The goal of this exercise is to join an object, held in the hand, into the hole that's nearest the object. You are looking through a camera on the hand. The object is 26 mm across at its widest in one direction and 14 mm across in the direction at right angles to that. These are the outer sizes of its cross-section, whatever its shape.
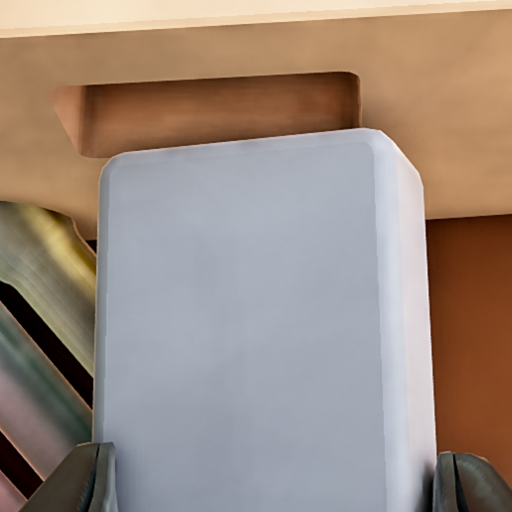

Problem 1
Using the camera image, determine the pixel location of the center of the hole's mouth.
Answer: [210, 117]

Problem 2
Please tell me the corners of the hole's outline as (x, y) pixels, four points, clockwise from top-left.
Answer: [42, 87], [360, 70], [362, 145], [81, 159]

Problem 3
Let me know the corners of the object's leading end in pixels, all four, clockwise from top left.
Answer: [96, 150], [388, 119], [422, 162], [159, 186]

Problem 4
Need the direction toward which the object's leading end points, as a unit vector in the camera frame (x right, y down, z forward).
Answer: [-0.01, -0.96, 0.28]

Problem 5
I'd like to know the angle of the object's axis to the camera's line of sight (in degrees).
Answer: 75

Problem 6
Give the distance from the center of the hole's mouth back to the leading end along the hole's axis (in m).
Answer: 0.0038

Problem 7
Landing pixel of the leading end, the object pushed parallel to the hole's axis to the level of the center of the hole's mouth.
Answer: [262, 118]

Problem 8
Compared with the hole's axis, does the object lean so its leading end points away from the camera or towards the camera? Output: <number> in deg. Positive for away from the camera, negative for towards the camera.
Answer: -9

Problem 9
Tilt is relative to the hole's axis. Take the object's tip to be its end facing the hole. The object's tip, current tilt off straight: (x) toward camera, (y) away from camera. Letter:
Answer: x

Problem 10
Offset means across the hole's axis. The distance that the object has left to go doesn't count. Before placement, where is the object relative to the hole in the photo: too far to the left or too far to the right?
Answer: It's too far to the right.

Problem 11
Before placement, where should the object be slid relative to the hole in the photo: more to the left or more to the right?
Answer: It should be slid more to the left.

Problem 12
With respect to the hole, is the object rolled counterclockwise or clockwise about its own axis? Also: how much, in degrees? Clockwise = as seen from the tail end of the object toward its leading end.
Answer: 13 degrees counterclockwise

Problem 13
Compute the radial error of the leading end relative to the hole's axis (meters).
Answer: 0.0046
